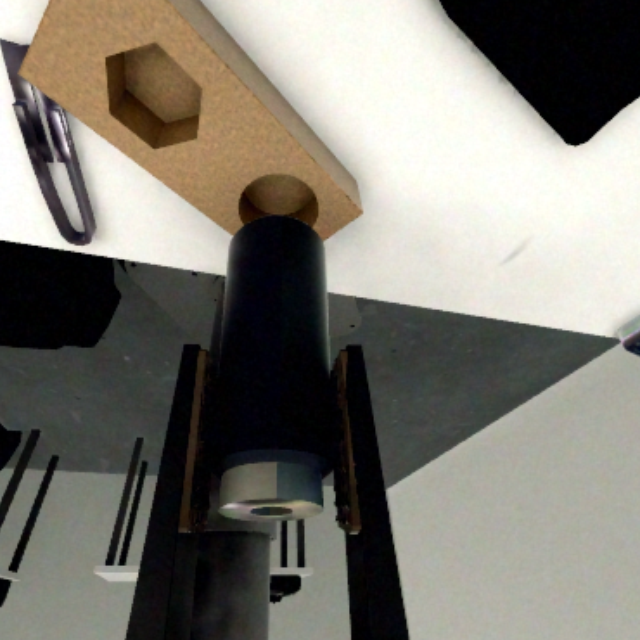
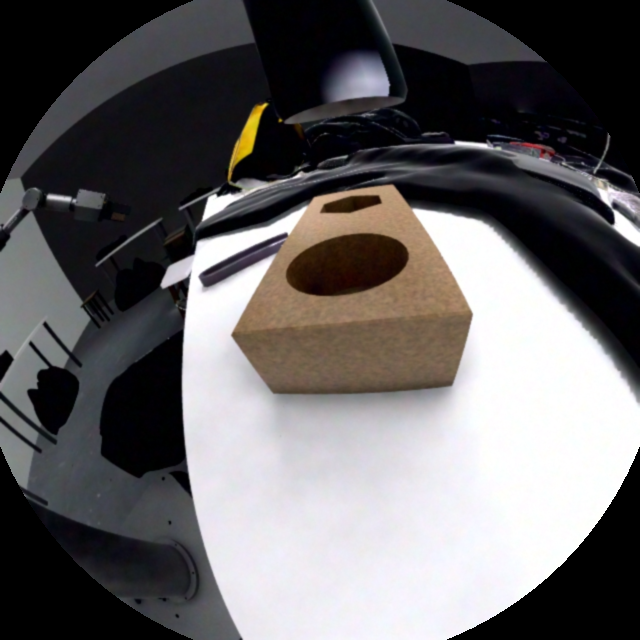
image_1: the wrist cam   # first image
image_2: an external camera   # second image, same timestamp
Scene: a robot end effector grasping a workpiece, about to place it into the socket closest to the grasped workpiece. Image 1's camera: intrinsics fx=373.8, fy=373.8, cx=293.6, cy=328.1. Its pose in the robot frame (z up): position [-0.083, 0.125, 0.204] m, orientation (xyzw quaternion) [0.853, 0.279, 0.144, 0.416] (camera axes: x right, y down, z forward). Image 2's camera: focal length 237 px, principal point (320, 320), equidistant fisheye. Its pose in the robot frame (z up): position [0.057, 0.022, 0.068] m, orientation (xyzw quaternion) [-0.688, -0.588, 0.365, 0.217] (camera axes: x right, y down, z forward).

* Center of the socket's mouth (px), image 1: (278, 211)
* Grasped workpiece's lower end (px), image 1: (277, 252)
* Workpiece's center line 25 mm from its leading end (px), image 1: (276, 295)
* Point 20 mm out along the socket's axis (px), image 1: (278, 235)
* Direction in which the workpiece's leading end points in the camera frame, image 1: [-0.02, -0.80, 0.60]
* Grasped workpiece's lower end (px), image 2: (344, 109)
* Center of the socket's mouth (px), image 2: (345, 258)
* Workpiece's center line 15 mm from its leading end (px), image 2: (331, 69)
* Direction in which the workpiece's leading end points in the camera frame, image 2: [0.25, 0.72, 0.65]
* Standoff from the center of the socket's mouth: 49.0 mm
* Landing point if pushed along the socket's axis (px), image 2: (372, 242)
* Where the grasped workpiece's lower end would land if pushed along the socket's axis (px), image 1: (278, 187)
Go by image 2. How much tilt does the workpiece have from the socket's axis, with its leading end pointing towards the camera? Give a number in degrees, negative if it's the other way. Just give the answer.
-1
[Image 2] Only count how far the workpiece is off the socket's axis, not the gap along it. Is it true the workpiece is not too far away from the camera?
No
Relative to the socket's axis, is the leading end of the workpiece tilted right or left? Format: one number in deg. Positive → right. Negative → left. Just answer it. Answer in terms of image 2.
0
